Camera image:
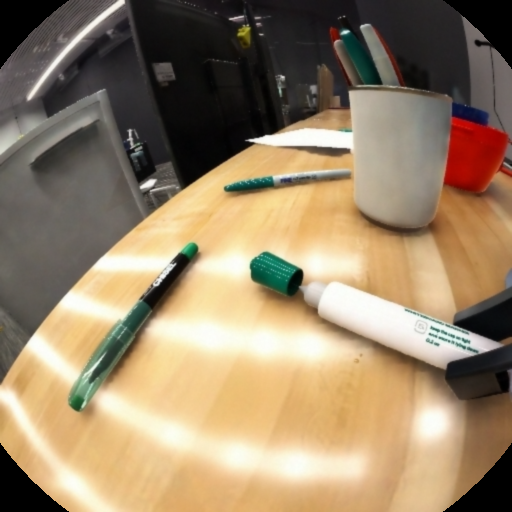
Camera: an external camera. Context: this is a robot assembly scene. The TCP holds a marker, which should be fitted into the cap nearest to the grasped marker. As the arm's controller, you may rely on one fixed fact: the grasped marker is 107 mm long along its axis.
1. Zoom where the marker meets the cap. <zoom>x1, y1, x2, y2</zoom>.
<zoom>260, 210, 400, 350</zoom>
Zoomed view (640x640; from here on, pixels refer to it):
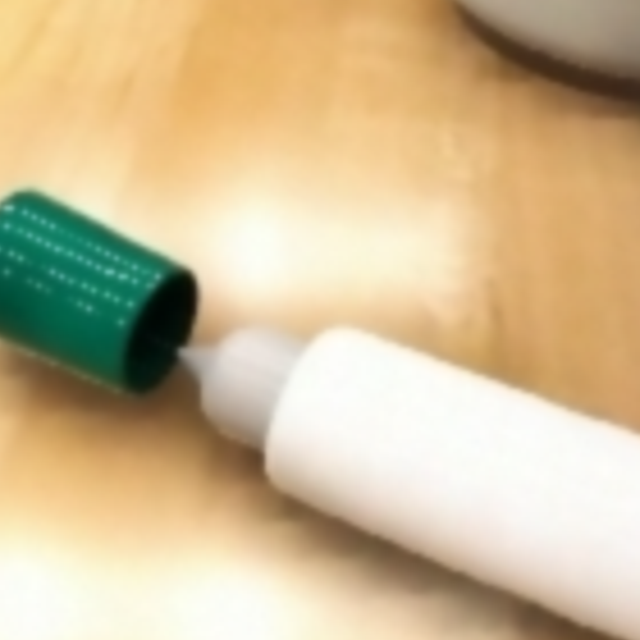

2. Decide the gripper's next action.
Swing the marker's rear end 2.2° toward the bottom of the picture, pivoting on its leading end. Shift the marker 1.1 mm toward the top of the picture and 1.4 mm toward the viewer. Then push it straight in.
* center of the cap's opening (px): (162, 333)
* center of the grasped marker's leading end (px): (179, 352)
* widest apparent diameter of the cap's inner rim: 128 px
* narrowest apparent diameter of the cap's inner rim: 53 px
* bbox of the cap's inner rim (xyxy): [124, 273, 196, 391]
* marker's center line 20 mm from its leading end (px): (346, 421)
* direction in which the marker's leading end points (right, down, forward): [-0.73, -0.28, 0.62]
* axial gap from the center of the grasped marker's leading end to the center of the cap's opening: 2.1 mm
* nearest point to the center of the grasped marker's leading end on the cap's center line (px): (178, 341)
